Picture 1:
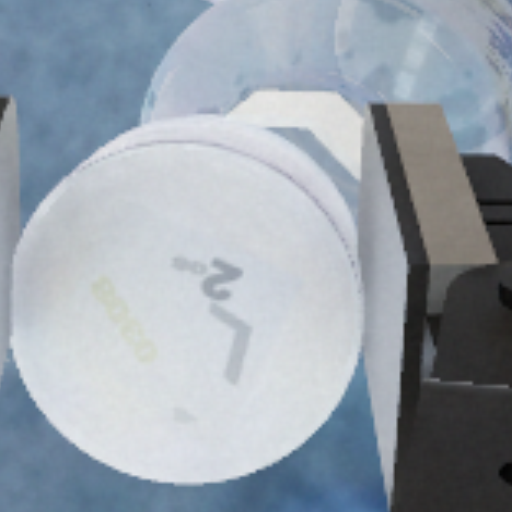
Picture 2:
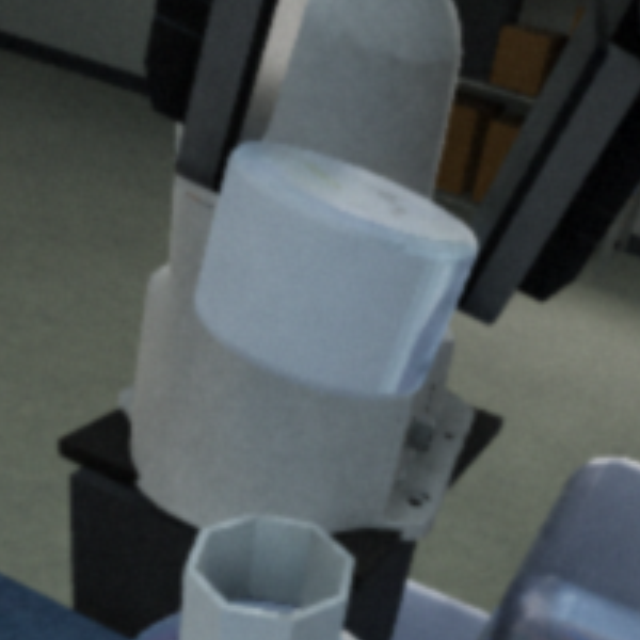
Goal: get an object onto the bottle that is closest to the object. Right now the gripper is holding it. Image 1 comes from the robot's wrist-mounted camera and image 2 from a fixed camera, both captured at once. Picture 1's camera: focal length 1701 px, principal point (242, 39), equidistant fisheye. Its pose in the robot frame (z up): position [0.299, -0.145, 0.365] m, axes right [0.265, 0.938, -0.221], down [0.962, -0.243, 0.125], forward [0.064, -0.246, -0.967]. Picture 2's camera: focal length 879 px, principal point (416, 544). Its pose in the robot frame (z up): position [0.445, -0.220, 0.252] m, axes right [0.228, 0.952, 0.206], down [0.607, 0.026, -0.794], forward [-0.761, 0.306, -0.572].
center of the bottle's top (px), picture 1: (268, 216)
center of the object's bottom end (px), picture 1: (202, 271)
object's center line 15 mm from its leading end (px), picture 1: (188, 302)
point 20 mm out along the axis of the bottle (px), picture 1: (231, 255)
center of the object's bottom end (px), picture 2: (311, 344)
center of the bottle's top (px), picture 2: (271, 562)
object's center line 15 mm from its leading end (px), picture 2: (345, 240)
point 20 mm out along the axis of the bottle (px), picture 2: (286, 455)
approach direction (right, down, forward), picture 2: [-0.21, 0.79, 0.57]
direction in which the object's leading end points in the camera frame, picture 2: [-0.36, 0.79, 0.50]
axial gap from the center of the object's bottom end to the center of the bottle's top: 37 mm
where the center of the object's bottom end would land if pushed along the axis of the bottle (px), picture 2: (280, 553)
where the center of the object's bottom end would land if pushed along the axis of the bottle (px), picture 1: (275, 195)
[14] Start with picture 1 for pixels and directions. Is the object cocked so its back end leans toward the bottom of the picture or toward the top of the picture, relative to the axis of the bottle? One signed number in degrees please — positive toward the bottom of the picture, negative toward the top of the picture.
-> -3.8
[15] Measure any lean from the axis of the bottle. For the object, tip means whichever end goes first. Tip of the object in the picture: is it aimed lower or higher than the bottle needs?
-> lower
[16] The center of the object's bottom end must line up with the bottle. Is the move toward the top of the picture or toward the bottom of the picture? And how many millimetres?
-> down, 3 mm
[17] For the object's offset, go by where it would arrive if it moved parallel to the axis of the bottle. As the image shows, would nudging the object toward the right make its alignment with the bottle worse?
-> Yes
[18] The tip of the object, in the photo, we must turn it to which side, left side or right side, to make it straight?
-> right
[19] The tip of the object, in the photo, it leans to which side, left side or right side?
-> left
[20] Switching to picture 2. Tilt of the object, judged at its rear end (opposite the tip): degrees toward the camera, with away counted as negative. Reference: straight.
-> -3.1°
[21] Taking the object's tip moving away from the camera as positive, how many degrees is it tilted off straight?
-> -3.1°
